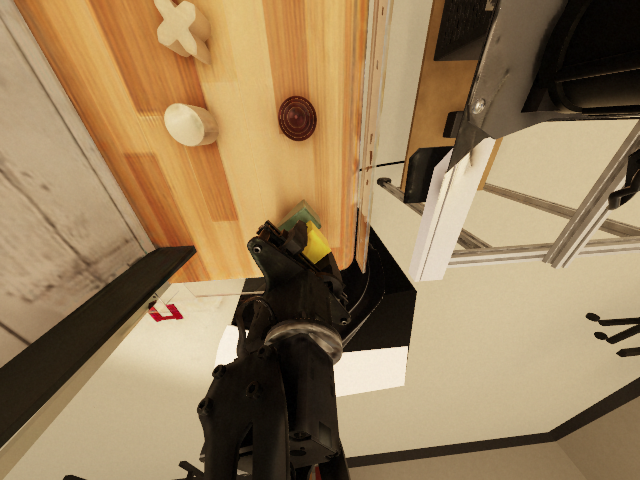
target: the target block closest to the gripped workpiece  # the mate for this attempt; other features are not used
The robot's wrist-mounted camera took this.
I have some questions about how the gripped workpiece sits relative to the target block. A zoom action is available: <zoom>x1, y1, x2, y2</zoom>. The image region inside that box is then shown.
<zoom>230, 130, 390, 290</zoom>
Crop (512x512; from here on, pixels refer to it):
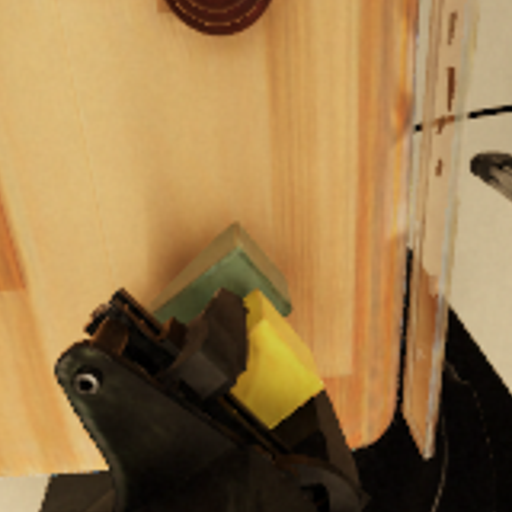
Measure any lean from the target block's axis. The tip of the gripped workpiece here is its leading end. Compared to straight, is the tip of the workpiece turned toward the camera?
No
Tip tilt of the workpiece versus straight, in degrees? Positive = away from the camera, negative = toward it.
+7.5°
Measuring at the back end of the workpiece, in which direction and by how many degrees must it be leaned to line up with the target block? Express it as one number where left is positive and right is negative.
+3.8°
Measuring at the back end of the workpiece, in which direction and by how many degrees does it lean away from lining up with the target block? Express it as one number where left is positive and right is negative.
-3.8°
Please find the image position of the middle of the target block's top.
[195, 334]
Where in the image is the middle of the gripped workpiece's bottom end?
[250, 345]
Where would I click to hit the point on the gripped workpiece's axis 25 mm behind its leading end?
[258, 377]
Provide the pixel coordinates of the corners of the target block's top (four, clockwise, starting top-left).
[97, 357], [238, 246], [295, 311], [158, 411]
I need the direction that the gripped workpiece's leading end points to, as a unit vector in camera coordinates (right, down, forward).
[-0.15, -0.39, 0.91]
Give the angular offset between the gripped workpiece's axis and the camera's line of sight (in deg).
23.0°
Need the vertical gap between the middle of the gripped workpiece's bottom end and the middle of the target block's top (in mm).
3.6 mm
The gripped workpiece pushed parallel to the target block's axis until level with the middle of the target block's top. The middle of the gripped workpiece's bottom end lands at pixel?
[250, 340]
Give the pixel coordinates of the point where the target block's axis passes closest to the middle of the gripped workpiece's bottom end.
[195, 340]
